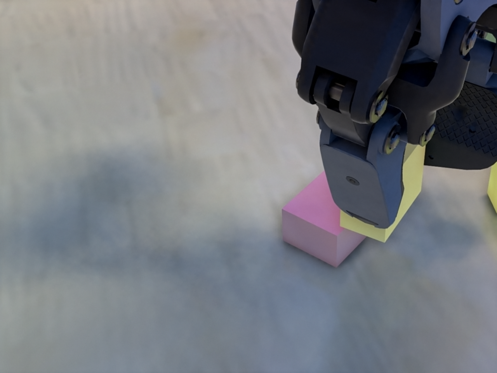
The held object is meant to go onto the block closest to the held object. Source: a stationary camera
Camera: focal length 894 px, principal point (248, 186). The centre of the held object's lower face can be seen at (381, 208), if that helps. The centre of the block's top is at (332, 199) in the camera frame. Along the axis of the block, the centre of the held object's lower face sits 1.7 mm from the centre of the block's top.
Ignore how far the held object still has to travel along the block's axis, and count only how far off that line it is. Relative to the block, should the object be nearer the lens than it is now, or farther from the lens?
Farther
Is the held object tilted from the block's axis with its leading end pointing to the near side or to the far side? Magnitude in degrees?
0°
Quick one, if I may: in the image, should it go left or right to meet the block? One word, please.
left
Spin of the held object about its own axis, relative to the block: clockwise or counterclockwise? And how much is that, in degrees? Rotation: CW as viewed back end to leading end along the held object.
7° counterclockwise
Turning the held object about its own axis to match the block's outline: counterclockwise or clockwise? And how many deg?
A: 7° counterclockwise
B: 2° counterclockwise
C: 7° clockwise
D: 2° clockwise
C
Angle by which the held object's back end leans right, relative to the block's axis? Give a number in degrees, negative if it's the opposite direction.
0
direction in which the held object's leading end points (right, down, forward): [0.05, 0.76, 0.65]
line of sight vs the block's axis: 48°
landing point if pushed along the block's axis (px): (380, 211)
